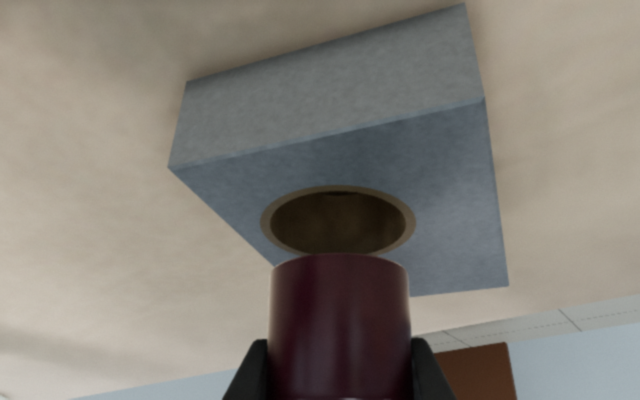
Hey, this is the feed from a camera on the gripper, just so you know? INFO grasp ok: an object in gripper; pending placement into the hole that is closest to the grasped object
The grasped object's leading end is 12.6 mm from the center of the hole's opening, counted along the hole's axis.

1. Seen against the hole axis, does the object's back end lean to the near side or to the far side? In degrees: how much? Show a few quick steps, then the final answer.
If it were straight, the object would be seen about 67° from end-on
It's seen about 72° from end-on
Its back end leans 72 - 67 = 5° to the far side, so its leading end points to the near side
=> 5° to the far side

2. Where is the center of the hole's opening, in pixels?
(337, 227)

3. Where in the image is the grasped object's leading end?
(338, 276)

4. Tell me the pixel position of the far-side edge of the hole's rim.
(337, 256)

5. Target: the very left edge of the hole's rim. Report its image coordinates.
(270, 227)

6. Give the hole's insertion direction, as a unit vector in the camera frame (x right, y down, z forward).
[0.02, -0.85, 0.53]

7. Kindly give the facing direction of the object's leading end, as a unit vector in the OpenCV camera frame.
[0.01, -0.89, 0.45]

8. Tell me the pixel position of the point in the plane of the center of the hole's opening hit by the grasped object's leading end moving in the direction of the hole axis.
(338, 226)
